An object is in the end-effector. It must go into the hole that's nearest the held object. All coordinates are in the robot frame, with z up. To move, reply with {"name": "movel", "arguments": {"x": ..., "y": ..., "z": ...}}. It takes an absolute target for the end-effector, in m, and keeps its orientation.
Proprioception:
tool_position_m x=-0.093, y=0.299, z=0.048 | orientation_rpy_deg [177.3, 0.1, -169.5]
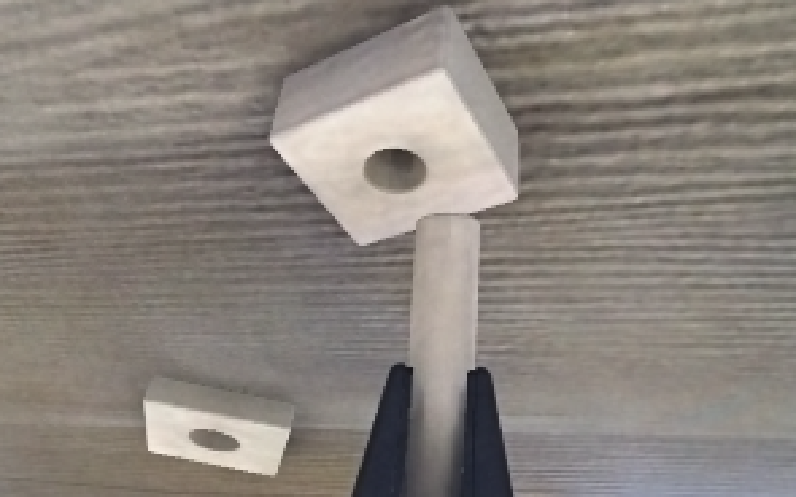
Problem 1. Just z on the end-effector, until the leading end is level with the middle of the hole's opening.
{"name": "movel", "arguments": {"x": -0.093, "y": 0.299, "z": 0.034}}
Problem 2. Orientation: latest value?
[177.3, 0.1, -169.5]
